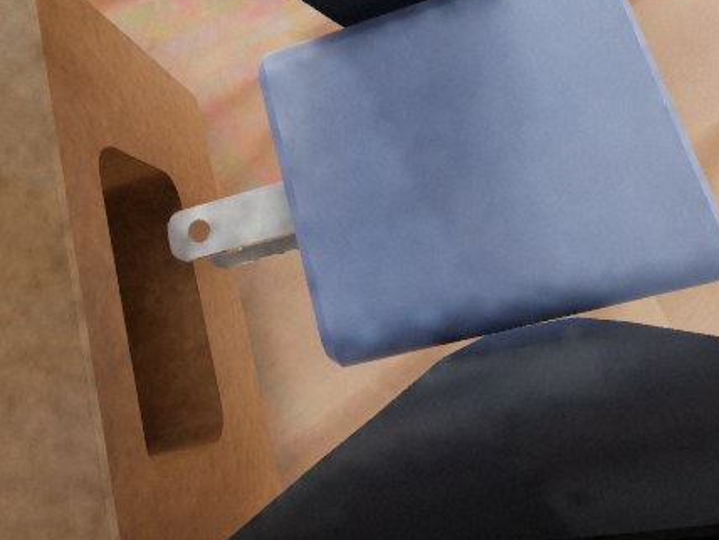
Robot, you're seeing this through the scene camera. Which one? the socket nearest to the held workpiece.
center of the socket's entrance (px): (167, 300)
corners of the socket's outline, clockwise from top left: (92, 137), (175, 176), (227, 434), (153, 492)
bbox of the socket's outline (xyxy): [92, 137, 227, 492]
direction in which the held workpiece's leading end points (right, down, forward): [-0.95, 0.27, 0.16]
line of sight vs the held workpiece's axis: 69°
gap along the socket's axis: 5 mm
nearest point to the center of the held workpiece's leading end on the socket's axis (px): (202, 291)
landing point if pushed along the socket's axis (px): (157, 255)
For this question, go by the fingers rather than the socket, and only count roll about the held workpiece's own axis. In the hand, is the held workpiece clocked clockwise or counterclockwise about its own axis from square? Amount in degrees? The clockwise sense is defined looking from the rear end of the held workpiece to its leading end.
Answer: 1° clockwise
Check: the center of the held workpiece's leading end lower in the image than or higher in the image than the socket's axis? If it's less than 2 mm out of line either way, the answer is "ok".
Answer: higher
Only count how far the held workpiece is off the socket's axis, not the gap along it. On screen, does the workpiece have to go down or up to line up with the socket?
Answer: Down
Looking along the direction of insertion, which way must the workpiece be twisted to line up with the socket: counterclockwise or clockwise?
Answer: counterclockwise
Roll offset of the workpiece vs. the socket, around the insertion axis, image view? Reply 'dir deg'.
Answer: cw 2
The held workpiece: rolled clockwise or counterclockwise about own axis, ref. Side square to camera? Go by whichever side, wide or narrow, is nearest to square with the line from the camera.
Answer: clockwise
